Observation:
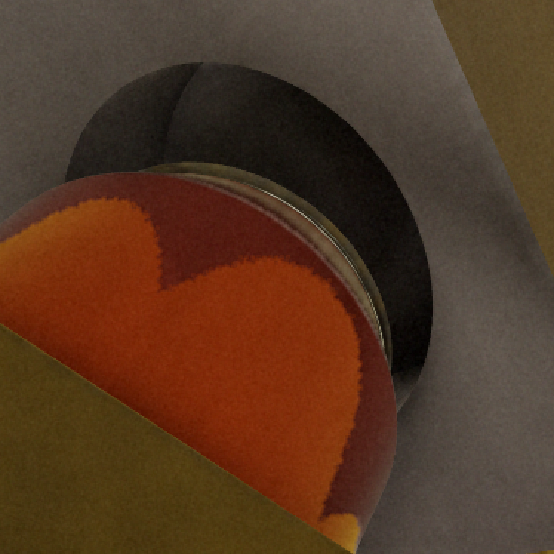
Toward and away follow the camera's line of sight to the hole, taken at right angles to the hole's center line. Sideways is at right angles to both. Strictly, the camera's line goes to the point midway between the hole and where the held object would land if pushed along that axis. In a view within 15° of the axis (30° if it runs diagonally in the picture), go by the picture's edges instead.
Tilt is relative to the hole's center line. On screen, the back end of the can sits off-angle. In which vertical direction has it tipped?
Down

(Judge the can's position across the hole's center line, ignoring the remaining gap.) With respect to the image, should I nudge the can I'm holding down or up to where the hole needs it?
up

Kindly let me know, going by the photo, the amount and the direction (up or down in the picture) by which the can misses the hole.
Down, 5 mm

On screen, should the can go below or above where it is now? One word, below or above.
above

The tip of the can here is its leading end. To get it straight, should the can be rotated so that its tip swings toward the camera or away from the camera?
Toward the camera

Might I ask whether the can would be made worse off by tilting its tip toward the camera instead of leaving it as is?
No

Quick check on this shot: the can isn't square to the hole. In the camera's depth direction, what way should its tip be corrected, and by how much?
Toward the camera, 3°
